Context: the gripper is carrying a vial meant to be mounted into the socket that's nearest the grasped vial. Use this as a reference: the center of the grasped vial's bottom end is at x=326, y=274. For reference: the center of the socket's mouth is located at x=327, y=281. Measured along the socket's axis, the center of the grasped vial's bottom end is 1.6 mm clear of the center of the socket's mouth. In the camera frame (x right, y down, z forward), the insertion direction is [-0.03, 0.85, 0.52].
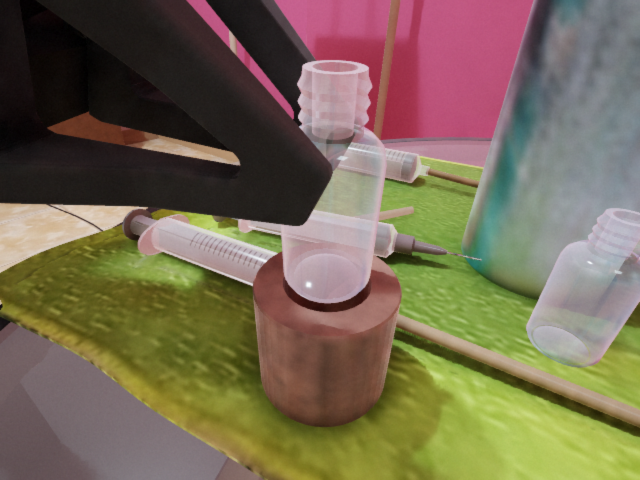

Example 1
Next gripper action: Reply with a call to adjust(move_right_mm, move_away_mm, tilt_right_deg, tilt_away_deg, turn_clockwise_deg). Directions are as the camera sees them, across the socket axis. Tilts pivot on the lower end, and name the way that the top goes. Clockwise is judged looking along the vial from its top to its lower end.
adjust(0.2, -0.7, 0, 6, 0)
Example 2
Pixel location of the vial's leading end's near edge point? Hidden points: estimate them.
x=325, y=306
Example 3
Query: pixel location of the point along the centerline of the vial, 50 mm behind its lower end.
x=334, y=78
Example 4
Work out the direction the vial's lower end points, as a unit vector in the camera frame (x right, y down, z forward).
[-0.02, 0.79, 0.62]
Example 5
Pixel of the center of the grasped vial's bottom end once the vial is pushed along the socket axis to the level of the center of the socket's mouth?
x=326, y=279
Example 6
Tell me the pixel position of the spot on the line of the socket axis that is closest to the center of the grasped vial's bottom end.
x=327, y=276
